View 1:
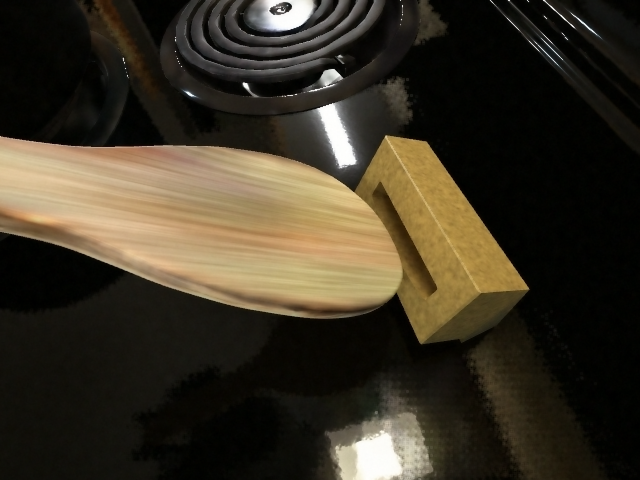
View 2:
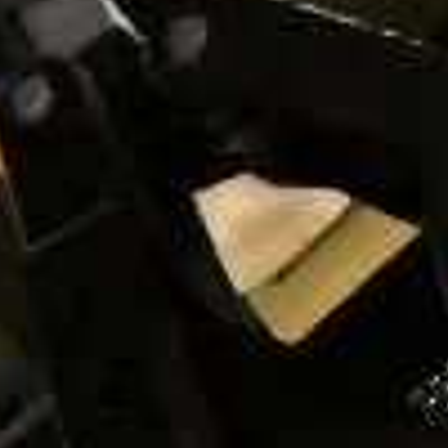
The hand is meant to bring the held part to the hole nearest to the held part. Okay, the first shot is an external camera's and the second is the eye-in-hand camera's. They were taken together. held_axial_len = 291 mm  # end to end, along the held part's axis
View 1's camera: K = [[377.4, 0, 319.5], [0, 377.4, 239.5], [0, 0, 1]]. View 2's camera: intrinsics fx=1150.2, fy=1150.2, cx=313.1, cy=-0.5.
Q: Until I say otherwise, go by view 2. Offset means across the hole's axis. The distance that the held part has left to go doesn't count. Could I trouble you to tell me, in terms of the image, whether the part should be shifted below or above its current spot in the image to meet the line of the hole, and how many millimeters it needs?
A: Above, 4.8 mm
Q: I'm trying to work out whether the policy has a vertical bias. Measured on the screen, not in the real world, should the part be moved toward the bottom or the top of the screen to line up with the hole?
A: Top
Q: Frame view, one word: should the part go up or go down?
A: up
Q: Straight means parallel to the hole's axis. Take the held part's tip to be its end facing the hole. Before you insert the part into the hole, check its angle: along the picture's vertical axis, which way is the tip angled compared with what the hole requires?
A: Up
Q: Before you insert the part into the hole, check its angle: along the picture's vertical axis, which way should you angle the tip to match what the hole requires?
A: Down
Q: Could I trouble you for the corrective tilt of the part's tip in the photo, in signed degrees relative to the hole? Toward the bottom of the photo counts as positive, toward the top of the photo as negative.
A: +8.7°
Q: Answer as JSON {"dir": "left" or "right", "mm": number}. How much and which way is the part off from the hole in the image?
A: {"dir": "left", "mm": 2.8}
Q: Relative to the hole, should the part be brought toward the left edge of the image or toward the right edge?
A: It should be brought toward the right edge.
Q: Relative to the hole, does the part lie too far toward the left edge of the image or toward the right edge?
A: It lies too far toward the left edge.
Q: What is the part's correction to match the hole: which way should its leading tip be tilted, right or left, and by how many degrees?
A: Right, 7.2 degrees
